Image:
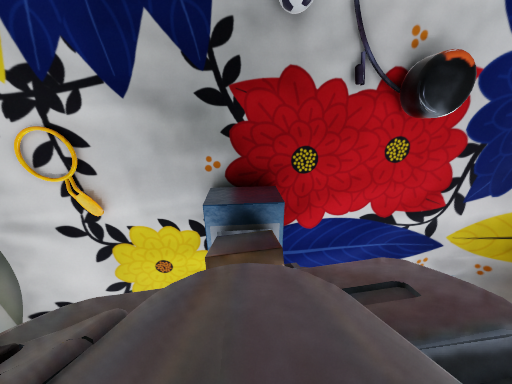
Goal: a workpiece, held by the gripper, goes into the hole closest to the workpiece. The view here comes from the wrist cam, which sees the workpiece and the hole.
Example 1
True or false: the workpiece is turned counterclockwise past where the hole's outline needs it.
True
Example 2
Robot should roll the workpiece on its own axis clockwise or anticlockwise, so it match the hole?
clockwise
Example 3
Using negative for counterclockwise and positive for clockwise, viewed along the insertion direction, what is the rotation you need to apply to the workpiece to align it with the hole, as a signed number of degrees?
+5°
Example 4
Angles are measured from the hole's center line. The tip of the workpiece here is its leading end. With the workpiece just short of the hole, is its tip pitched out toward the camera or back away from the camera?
Back away from the camera
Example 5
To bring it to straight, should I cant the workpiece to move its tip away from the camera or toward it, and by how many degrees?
Tip toward the camera, 18°
